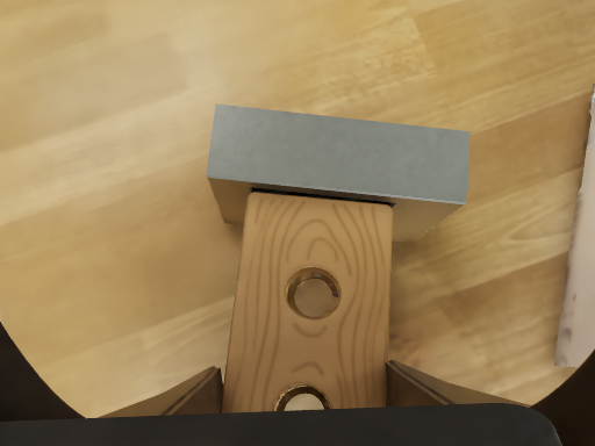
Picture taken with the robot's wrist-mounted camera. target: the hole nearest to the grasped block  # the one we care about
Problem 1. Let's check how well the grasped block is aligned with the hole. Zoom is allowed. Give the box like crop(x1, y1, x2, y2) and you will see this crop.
crop(190, 120, 470, 400)
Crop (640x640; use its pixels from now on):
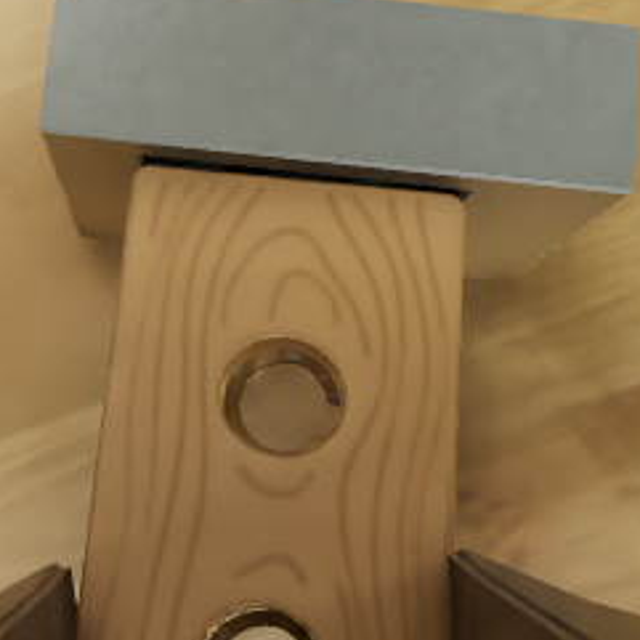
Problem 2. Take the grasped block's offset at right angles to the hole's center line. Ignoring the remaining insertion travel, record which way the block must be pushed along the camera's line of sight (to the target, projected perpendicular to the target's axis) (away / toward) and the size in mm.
Away, 2.3 mm
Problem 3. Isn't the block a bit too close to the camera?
Yes
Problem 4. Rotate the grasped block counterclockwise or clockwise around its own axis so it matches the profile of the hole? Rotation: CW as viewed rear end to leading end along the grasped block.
clockwise
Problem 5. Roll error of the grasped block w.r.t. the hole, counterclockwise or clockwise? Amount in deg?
counterclockwise, 4 deg
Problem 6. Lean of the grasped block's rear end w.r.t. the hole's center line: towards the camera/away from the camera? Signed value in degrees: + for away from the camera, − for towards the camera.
-7
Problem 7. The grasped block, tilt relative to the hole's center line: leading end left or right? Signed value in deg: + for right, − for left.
0
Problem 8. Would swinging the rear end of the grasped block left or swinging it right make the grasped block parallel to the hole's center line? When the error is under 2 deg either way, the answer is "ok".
ok
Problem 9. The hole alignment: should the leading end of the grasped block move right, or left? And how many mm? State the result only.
right, 0.6 mm
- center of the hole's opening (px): [302, 183]
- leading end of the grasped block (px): [297, 185]
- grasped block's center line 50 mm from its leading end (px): [262, 600]
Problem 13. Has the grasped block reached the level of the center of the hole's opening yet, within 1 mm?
yes
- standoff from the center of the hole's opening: 0.9 mm
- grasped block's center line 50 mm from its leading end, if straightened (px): [259, 600]
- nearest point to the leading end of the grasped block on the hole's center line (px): [302, 189]
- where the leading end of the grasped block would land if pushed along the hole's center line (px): [298, 178]
